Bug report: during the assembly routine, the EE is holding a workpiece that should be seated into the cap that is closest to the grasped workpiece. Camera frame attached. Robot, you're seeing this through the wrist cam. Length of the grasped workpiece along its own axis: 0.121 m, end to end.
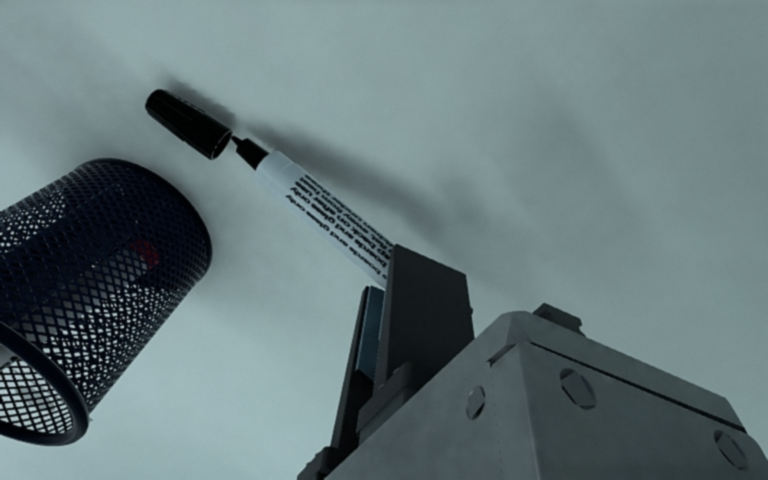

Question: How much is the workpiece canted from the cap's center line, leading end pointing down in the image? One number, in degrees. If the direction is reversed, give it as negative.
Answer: -5
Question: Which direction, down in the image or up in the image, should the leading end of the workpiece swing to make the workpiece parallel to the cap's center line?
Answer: down
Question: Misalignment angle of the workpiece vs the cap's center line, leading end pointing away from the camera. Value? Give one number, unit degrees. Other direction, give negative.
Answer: 17
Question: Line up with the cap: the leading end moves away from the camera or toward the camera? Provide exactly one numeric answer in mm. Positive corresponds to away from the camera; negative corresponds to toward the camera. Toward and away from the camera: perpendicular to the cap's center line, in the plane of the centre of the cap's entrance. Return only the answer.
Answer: 4.3
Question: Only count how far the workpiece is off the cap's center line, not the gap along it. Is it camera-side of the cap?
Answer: Yes.
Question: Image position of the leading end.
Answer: [232, 137]
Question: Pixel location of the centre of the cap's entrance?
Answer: [222, 145]
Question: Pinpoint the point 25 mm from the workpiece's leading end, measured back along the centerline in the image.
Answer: [277, 173]
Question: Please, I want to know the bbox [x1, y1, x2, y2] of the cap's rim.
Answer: [212, 132, 231, 158]
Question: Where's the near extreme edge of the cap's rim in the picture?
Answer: [218, 143]
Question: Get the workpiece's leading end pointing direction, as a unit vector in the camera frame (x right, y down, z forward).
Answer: [-0.77, -0.63, 0.12]
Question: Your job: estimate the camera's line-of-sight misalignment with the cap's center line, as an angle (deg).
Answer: 77 degrees
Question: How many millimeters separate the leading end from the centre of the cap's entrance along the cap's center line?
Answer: 2.8 mm
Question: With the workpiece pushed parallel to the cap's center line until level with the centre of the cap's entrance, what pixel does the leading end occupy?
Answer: [227, 133]
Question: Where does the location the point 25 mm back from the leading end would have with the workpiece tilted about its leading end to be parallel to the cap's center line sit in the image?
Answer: [284, 171]
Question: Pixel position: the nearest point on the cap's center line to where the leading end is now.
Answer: [227, 149]
